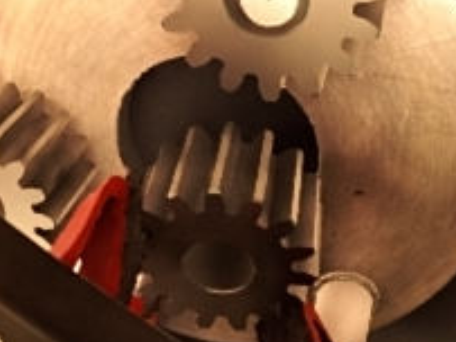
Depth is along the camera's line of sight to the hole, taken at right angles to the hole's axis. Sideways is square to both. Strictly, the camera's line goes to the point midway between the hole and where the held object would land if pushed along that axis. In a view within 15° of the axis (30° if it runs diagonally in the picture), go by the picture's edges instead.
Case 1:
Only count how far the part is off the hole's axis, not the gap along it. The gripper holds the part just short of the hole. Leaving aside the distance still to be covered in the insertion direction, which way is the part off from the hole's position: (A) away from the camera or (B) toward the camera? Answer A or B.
A
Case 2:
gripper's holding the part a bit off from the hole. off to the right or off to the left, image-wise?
to the right
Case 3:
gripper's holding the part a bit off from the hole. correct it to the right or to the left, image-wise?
to the left
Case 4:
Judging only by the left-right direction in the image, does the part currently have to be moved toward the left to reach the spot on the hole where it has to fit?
Yes
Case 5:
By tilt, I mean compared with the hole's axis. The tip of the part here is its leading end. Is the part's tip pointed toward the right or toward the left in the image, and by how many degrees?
Toward the left, 7°
